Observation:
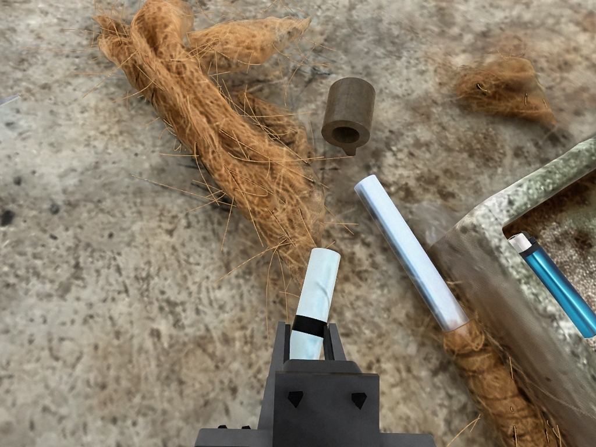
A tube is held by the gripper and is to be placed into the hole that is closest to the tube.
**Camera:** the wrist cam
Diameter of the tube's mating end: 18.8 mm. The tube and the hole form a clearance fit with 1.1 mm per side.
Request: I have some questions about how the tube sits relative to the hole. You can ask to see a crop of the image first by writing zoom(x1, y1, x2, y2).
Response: zoom(190, 10, 530, 350)
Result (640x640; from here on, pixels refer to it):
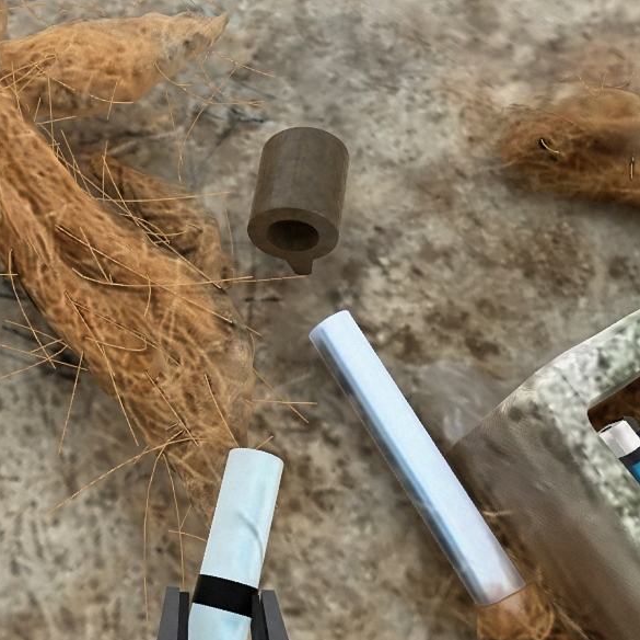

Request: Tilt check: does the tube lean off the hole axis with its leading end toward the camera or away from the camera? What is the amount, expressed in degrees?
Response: Away, 2.8°

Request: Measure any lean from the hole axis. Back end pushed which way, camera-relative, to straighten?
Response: Away from the camera.

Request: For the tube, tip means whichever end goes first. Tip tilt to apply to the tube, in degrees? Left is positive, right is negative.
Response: +3.3°

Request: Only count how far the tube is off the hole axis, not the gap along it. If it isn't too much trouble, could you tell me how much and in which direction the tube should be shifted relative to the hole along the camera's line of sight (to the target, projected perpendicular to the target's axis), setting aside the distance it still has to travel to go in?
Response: 3.9 mm away from the camera

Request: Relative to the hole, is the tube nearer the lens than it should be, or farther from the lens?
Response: Nearer

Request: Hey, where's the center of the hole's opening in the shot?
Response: (292, 236)

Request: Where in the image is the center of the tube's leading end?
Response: (256, 457)

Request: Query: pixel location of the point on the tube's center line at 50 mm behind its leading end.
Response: (222, 607)

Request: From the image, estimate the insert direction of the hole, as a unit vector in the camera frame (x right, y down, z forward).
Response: [0.18, -0.94, 0.30]

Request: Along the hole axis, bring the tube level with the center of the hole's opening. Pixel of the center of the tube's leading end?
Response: (293, 230)
